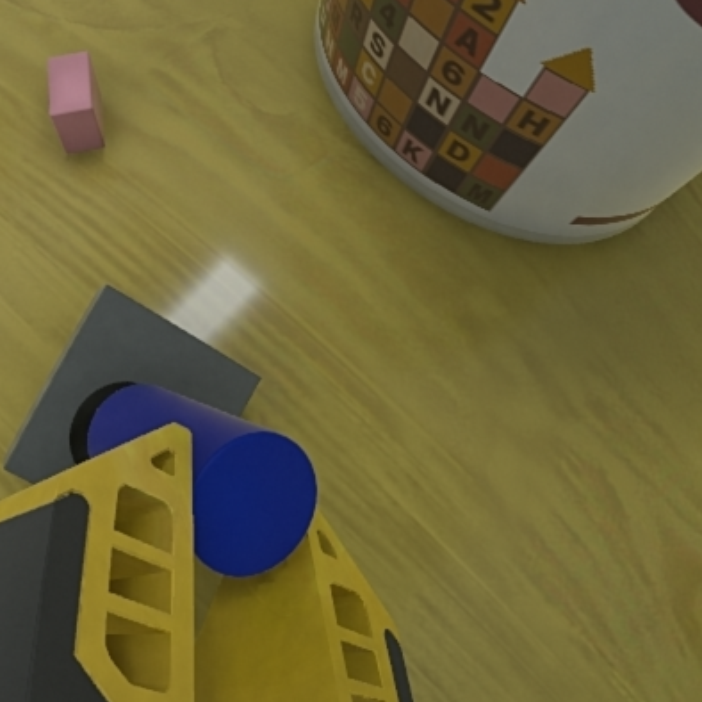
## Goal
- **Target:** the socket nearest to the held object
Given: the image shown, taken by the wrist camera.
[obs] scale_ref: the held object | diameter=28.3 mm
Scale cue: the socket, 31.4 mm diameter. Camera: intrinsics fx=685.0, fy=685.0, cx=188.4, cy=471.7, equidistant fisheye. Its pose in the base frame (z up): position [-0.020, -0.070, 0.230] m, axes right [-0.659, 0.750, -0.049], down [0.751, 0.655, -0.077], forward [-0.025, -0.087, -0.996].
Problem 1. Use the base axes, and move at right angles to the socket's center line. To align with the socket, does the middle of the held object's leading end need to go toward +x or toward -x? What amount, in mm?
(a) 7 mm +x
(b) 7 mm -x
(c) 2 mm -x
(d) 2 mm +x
d
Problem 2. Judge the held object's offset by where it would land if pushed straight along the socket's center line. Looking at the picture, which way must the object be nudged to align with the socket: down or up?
Down
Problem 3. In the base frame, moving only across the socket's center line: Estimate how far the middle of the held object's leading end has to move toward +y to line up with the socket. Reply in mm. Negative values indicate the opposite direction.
0
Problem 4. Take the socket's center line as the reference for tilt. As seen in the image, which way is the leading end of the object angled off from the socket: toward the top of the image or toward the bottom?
top
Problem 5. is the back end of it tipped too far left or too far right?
right
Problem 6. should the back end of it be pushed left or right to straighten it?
left
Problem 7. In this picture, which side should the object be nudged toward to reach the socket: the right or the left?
It should be nudged toward the left.
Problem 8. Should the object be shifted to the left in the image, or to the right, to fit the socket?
It should be shifted to the left.
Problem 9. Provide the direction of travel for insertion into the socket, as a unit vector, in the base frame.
[0.02, -0.38, -0.93]
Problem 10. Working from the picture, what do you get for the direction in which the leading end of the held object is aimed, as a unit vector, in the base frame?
[0.07, -0.58, -0.81]
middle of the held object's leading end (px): (138, 438)
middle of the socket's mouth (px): (126, 438)
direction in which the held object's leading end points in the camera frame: [-0.44, -0.26, 0.86]
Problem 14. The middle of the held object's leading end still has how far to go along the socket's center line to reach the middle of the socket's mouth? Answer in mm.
Hard to tell when looking along the axis: probably 0 to 18 mm. A side view would settle it.
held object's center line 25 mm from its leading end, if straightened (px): (159, 450)
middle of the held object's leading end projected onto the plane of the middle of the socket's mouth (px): (130, 432)
